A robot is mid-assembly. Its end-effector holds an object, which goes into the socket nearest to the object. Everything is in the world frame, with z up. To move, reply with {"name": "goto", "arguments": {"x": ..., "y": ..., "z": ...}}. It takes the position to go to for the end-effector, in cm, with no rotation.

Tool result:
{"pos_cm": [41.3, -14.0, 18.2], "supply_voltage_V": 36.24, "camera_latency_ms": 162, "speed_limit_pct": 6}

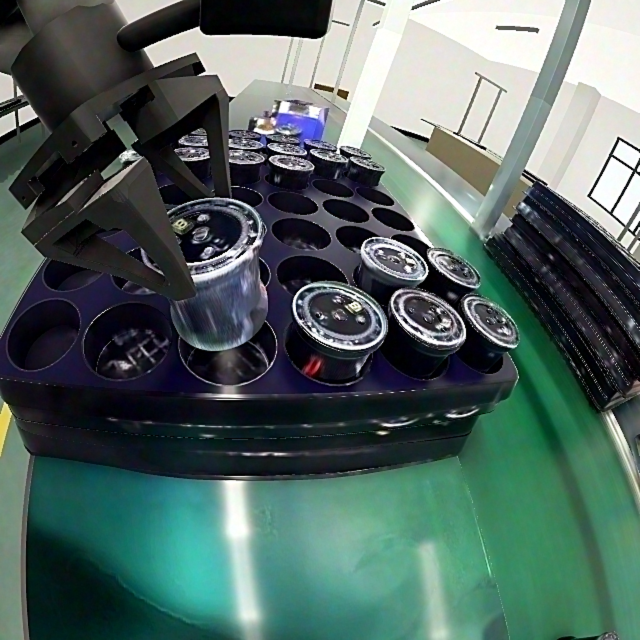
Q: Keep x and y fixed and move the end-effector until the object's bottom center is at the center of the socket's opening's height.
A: {"name": "goto", "arguments": {"x": 41.3, "y": -14.0, "z": 16.4}}
